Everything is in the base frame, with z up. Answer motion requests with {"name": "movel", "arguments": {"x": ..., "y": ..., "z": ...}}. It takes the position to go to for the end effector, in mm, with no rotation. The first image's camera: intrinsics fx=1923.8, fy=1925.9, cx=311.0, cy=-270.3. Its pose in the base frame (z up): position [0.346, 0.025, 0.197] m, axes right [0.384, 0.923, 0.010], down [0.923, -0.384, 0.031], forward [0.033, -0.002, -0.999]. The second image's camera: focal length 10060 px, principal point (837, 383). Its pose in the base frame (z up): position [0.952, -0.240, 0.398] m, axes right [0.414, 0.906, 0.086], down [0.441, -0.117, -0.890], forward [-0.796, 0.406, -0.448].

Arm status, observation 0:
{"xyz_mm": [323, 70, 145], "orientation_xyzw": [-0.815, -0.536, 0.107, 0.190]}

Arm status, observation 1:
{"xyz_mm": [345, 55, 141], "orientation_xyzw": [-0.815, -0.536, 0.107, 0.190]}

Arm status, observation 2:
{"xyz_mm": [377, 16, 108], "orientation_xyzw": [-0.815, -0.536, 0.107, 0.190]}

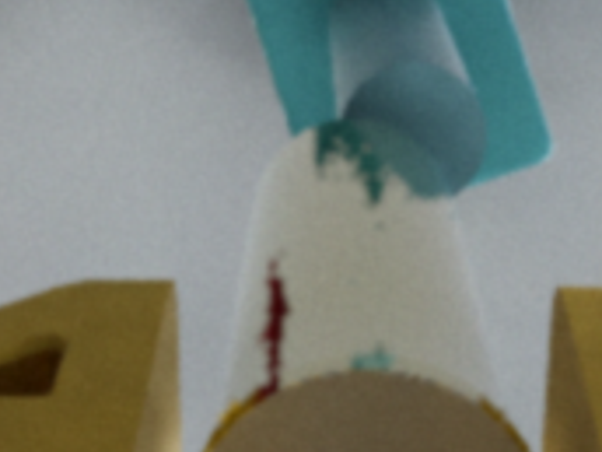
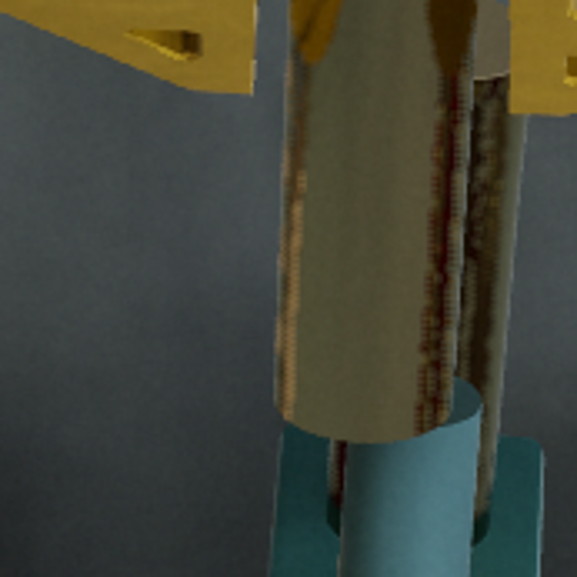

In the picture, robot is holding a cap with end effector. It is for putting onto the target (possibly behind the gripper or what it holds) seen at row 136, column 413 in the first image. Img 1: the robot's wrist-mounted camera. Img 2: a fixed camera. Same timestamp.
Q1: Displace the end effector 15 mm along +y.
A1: {"name": "movel", "arguments": {"x": 377, "y": 31, "z": 108}}

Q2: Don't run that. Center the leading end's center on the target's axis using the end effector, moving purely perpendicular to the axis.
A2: {"name": "movel", "arguments": {"x": 374, "y": 21, "z": 108}}
